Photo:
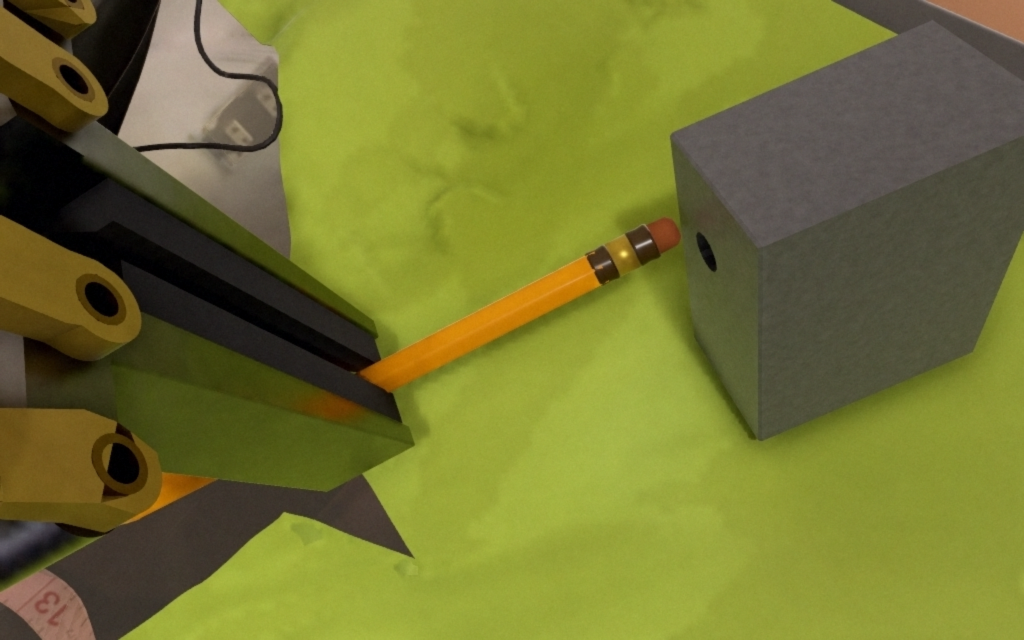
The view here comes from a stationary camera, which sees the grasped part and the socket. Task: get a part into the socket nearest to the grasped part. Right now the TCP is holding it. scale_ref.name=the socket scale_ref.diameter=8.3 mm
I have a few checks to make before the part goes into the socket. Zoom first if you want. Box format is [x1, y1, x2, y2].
[500, 90, 760, 350]
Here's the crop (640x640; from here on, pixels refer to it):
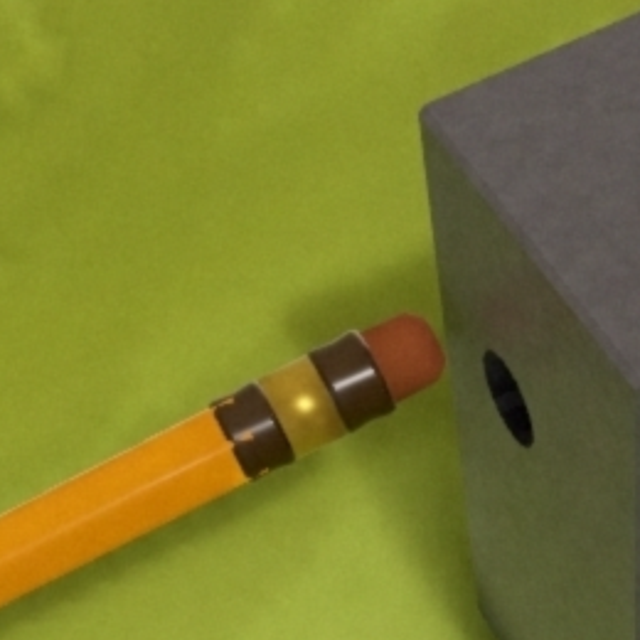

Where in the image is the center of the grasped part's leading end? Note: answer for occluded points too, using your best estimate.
(435, 339)

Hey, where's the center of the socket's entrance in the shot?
(507, 399)

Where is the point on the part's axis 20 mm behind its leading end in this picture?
(206, 455)

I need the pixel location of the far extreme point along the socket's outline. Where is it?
(494, 403)

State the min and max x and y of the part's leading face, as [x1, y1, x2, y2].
[417, 304, 454, 373]

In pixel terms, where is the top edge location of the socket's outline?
(486, 349)

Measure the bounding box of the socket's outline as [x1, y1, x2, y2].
[483, 350, 533, 448]

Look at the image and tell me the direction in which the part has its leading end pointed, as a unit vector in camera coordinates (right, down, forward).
[0.89, -0.45, -0.12]

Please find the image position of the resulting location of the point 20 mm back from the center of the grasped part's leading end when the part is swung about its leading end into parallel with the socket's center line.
(200, 440)

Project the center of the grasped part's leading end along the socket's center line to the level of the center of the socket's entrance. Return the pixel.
(471, 323)

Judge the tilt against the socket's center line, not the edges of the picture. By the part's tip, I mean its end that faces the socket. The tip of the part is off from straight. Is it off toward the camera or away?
toward

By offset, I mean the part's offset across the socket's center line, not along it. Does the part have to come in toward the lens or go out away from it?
in

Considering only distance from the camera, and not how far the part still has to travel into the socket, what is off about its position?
It is too far from the camera

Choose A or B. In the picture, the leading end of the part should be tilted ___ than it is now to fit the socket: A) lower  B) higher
A

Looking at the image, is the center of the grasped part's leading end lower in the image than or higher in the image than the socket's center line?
higher

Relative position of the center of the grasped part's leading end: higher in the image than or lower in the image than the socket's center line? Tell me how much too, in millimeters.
6.5 mm higher

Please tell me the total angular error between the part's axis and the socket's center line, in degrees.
7
